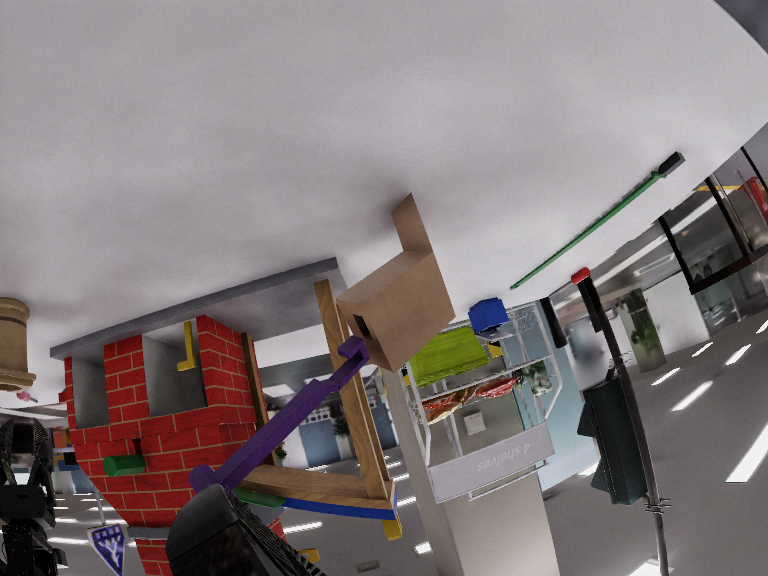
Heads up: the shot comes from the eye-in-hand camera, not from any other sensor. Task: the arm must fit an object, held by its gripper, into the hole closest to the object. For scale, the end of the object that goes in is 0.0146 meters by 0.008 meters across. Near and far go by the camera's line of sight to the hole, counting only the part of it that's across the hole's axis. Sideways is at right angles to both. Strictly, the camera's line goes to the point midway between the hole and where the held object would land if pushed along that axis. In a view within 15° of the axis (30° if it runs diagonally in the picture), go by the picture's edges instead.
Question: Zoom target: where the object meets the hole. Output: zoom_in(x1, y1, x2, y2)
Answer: zoom_in(270, 280, 440, 450)
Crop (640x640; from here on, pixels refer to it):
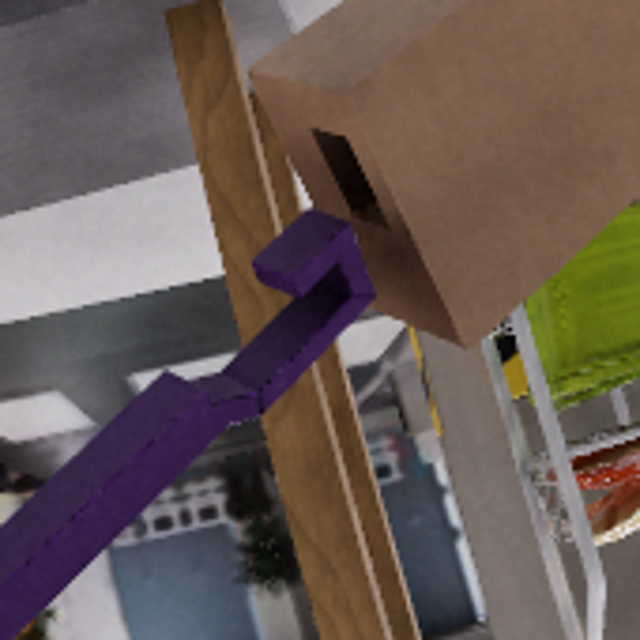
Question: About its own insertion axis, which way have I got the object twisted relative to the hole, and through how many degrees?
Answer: Clockwise, through 11 degrees.
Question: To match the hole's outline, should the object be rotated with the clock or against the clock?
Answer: against
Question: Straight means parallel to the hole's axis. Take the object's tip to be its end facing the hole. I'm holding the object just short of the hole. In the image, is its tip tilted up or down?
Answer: Up
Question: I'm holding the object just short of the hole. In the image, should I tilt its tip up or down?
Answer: Down
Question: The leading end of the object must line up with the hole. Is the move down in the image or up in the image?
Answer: up
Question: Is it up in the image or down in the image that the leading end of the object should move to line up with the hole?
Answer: up
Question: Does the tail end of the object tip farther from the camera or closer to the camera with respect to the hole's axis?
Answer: closer
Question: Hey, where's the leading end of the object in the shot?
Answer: [343, 251]
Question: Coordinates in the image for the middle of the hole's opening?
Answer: [350, 179]
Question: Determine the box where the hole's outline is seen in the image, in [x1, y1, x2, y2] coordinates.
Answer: [309, 127, 391, 230]
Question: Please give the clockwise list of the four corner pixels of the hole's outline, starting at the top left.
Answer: [309, 127], [346, 137], [391, 230], [353, 217]
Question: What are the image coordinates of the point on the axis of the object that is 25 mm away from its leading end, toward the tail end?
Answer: [223, 371]
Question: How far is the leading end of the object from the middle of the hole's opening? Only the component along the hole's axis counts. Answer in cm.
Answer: 0.69 cm
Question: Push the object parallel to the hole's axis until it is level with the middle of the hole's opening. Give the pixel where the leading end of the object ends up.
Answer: [379, 222]
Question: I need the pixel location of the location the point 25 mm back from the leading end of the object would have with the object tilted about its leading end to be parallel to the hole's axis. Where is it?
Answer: [206, 361]
